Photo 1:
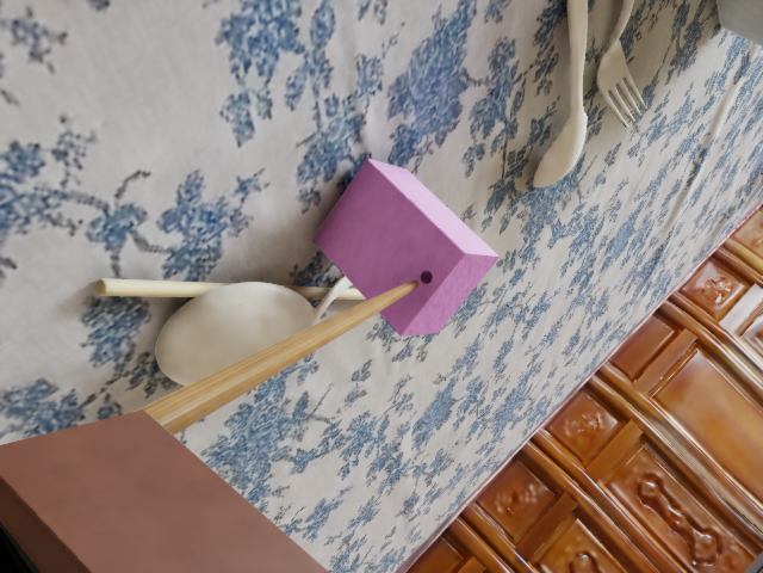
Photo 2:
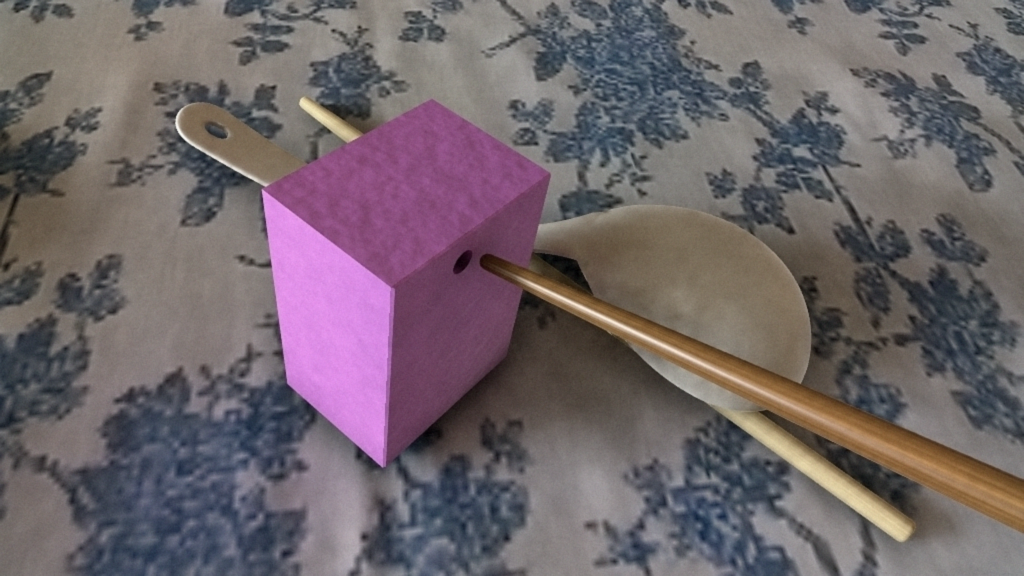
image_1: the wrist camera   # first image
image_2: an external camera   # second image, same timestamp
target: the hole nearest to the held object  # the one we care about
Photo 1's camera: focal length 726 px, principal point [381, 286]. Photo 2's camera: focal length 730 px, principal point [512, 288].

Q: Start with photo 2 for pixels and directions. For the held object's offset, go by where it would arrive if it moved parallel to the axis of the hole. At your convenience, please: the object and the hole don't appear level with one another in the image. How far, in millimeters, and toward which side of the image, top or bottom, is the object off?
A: Toward the top, 2.5 mm
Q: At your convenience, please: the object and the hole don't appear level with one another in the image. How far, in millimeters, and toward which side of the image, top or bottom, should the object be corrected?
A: Toward the bottom, 2.5 mm
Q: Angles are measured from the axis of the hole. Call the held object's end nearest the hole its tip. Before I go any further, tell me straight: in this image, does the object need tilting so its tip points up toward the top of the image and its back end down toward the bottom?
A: Yes
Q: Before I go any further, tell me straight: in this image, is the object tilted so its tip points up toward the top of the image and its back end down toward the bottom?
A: No
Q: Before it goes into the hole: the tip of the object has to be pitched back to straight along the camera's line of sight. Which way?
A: Toward the lens
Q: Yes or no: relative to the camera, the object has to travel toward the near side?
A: Yes
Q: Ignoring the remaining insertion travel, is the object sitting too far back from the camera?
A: Yes.
